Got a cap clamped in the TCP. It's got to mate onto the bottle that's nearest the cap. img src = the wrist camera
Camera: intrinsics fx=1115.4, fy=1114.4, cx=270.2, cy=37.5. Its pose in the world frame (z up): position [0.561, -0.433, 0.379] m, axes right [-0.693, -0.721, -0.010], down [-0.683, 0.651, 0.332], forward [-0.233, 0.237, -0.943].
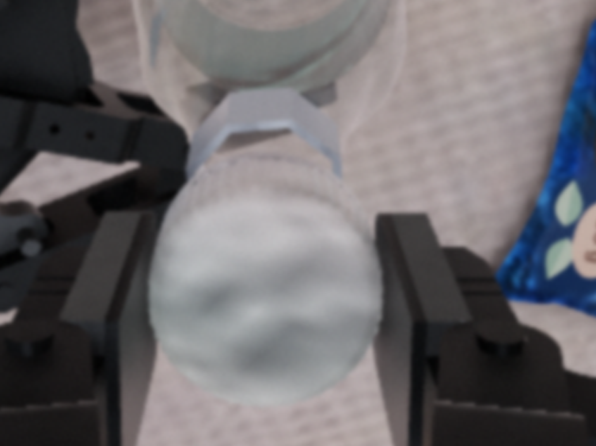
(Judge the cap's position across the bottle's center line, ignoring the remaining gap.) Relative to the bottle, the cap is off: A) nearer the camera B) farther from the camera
B
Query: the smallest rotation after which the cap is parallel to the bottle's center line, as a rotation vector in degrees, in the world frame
[-6, -5, 0]
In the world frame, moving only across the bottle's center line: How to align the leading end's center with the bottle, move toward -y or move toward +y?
-y
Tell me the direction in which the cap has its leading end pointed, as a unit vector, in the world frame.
[-0.10, 0.11, -0.99]
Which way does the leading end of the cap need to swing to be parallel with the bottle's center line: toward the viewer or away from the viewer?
Toward
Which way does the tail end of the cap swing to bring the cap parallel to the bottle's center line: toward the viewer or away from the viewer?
Away
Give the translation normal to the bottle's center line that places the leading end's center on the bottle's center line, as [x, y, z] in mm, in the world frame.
[1.7, -1.4, 0.0]
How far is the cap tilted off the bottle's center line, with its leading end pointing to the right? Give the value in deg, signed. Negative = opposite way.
-0.5
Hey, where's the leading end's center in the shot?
(265, 253)
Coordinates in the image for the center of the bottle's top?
(265, 192)
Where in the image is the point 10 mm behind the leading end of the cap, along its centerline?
(265, 281)
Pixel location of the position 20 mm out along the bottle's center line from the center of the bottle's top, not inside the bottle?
(263, 257)
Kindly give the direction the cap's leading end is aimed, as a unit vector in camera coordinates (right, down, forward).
[0.00, -0.19, 0.98]
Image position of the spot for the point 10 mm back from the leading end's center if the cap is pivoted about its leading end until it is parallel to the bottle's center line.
(264, 290)
